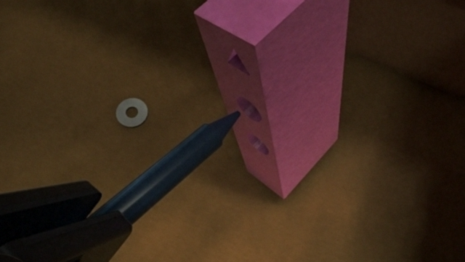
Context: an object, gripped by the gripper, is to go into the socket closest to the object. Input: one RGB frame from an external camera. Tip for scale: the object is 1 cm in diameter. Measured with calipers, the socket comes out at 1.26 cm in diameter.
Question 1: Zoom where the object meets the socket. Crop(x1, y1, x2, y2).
crop(130, 50, 270, 190)
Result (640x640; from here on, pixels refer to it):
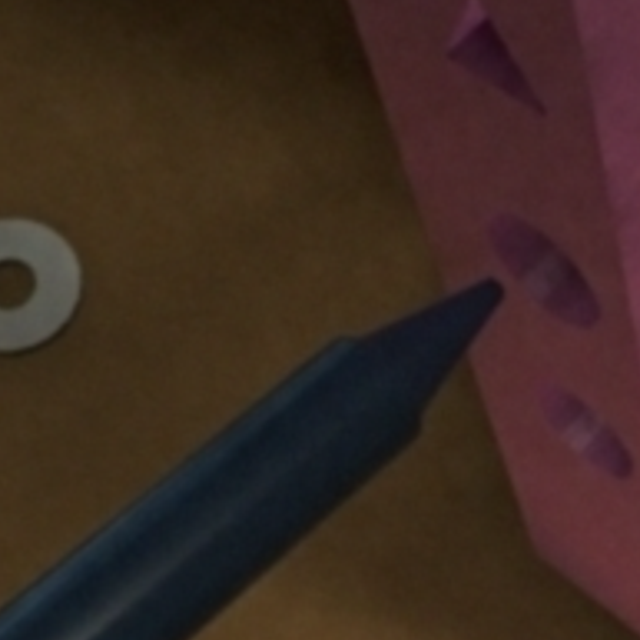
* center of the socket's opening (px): (543, 272)
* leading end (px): (497, 286)
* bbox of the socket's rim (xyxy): [487, 213, 600, 328]
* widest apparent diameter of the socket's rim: 152 px
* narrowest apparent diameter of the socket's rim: 54 px
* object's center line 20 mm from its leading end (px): (321, 434)
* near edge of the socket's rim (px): (564, 252)
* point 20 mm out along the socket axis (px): (375, 437)
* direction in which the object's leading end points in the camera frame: [0.66, -0.57, 0.49]

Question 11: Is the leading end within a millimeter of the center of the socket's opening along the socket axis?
no
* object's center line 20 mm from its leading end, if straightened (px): (319, 459)
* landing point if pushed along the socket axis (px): (541, 243)

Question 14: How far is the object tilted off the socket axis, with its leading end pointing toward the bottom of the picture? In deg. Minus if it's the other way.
3.3

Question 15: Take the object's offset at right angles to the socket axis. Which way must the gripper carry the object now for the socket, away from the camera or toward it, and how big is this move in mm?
Away from the camera, 4.1 mm.

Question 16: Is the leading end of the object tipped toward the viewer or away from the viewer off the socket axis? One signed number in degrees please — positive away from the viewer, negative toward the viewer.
12.9
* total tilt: 13.4°
